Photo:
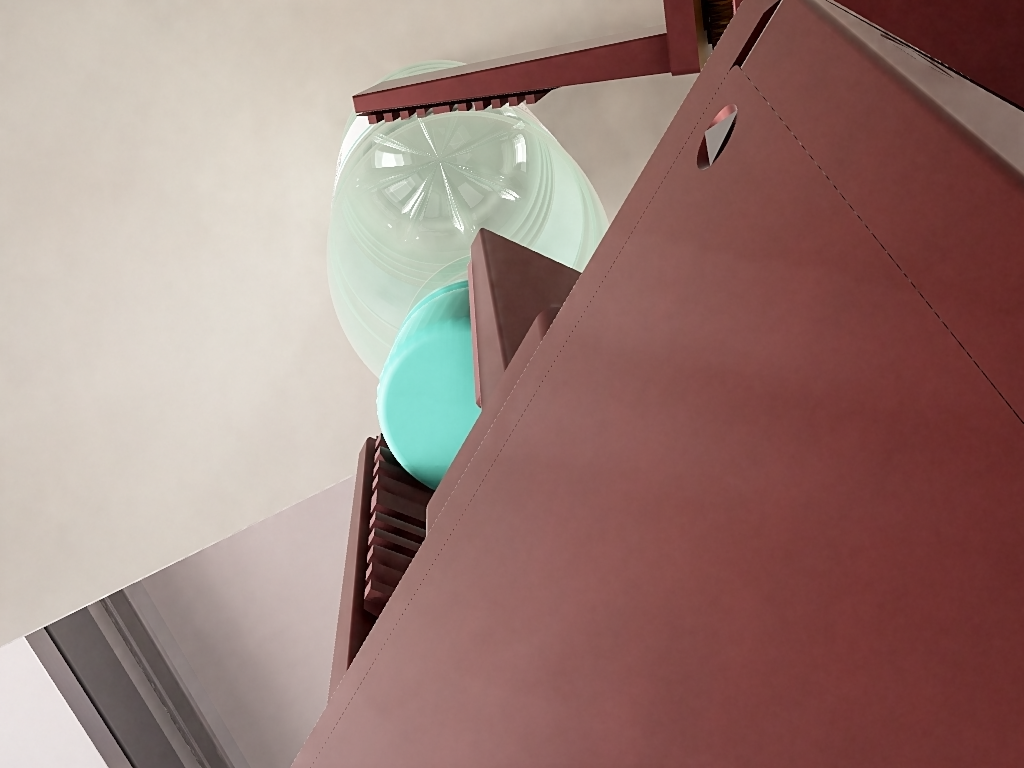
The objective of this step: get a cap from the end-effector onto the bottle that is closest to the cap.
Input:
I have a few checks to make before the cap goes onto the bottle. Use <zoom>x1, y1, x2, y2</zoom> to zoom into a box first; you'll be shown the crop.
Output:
<zoom>260, 200, 650, 590</zoom>
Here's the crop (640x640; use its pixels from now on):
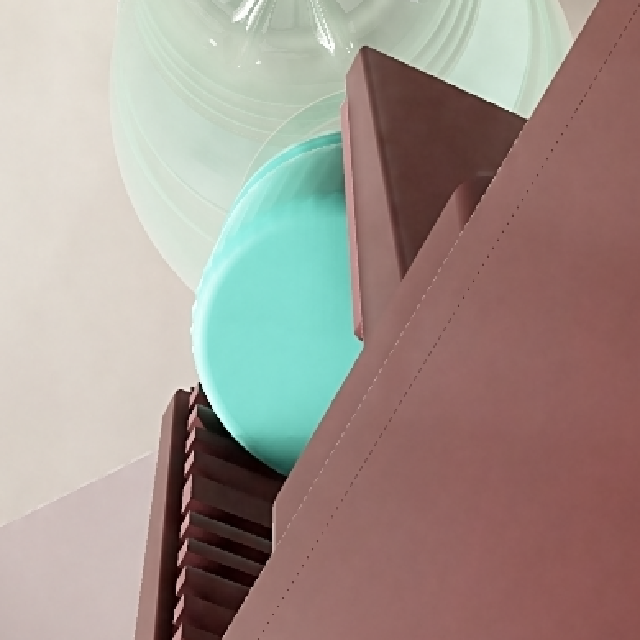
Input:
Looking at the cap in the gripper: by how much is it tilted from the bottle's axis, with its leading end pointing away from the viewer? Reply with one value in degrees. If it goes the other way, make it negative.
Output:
-2.1
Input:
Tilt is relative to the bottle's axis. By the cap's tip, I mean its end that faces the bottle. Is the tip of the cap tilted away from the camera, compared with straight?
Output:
No
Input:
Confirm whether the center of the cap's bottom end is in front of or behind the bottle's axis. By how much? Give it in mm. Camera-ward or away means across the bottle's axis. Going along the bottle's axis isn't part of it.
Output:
1 mm in front
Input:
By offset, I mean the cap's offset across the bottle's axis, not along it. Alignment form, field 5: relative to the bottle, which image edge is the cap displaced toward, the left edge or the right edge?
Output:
Left edge
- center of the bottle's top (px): [387, 237]
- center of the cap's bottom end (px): [380, 278]
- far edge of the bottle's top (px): [427, 374]
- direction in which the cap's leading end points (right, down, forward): [0.12, -0.43, 0.90]
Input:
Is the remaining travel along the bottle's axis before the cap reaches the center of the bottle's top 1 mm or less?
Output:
no
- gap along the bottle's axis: 16 mm
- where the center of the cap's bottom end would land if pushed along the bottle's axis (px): [366, 230]
